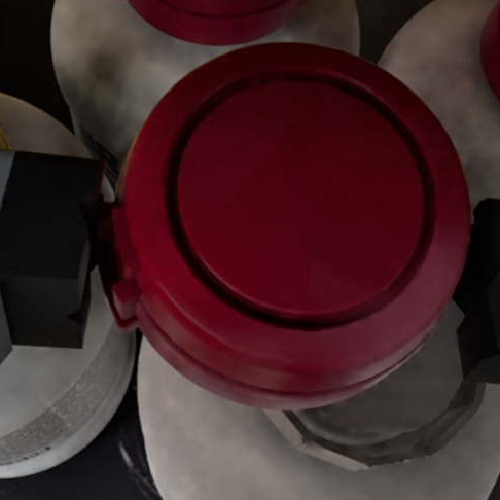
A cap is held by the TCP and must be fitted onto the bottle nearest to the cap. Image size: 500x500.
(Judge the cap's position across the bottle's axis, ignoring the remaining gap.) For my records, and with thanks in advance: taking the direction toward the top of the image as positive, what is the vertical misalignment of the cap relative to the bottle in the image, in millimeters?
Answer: +6.2 mm
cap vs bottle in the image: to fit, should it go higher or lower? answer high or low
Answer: low
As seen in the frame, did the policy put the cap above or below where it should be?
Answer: Above
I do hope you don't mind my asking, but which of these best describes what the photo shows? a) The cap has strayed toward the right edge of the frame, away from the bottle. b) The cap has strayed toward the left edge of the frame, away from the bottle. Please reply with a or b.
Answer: b
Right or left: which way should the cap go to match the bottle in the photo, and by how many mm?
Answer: Right, 20.1 mm
